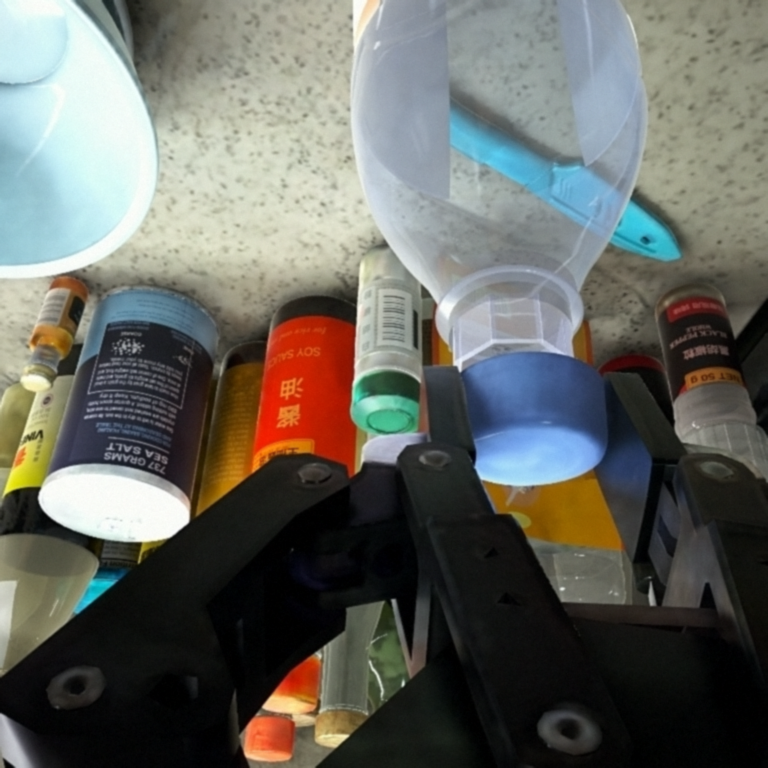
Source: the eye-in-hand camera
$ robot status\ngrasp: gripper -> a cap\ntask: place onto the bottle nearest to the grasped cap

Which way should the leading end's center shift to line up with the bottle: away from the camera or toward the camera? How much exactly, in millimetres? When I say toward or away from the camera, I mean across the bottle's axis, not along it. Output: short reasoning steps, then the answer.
Leading end at [525, 391], bottle at [512, 375]
Gap along the axis ≈ 5.8 mm
Pushed straight on, it lands at [523, 368]
Its miss has a component of 5.4 px toward the camera
Scale that way ≈ 2.75 px/mm
Offset = 5.4 / 2.75 = 2.0 mm
Answer: away, 2.0 mm
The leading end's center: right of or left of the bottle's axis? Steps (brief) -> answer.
Leading end at [525, 391], bottle at [512, 375]
Gap along the axis ≈ 5.8 mm
Pushed straight on, it lands at [523, 368]
Its miss has a component of 11.1 px right
Scale that way ≈ 4.74 px/mm
Offset = 11.1 / 4.74 = 2.3 mm
Answer: right
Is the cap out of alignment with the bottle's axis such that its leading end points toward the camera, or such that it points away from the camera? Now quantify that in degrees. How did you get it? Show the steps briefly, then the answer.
If it were straight, the cap would be seen about 55° from end-on
It's seen about 61° from end-on
Its rear end leans 61 - 55 = 6° away from the camera, so its leading end points toward the camera
Answer: toward, 6°
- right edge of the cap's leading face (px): [604, 386]
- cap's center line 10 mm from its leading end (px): [527, 434]
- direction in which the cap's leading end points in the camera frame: [0.03, -0.87, 0.50]
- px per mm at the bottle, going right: 4.7
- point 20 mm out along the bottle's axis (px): [518, 455]
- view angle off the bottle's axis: 54°
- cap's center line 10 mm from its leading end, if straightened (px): [528, 432]
